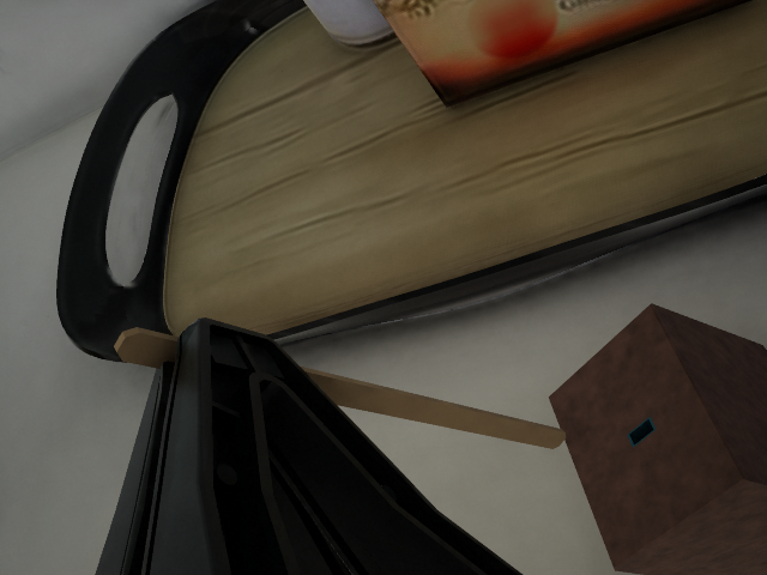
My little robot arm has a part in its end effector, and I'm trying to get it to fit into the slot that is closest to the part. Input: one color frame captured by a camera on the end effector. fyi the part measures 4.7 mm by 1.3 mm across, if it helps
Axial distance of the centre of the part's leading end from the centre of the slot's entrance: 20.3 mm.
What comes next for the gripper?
Swing the part's tail end 16° away from the camera, pivoting on its leading end. Twist it 18° clockwise, as seen from its tail end. Move the part 6 mm up in the image and 3 mm towards the camera. Then slide it straight in.
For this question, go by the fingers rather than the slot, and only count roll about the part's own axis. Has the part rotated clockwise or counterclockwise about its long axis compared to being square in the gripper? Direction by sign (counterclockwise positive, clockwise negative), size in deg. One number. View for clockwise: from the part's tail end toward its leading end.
+12
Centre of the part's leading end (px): (560, 439)
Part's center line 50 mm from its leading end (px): (415, 407)
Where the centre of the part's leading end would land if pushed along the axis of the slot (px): (624, 455)
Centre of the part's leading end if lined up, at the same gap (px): (577, 415)
